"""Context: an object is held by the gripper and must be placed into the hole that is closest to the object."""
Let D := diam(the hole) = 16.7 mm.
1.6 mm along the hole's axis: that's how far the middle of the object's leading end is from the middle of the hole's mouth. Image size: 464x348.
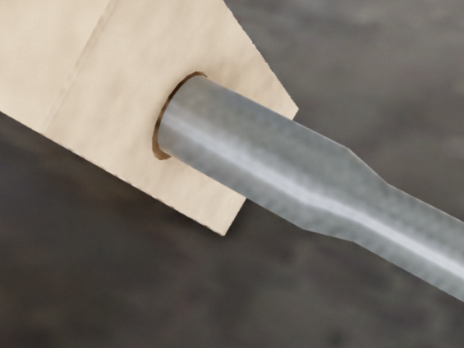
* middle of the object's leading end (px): [183, 114]
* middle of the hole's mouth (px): [181, 116]
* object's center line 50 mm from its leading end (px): [455, 257]
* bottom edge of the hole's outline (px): [158, 159]
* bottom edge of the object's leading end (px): [163, 151]
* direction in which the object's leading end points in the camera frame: [-0.76, -0.51, 0.42]
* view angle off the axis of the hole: 66°
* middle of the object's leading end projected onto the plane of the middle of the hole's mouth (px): [175, 110]
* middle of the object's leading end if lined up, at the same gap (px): [188, 120]
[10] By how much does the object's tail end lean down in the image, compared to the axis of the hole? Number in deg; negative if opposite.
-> +1
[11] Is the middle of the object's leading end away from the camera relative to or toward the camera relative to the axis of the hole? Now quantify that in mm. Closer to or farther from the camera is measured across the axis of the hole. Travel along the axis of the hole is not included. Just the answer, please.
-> toward, 3.2 mm
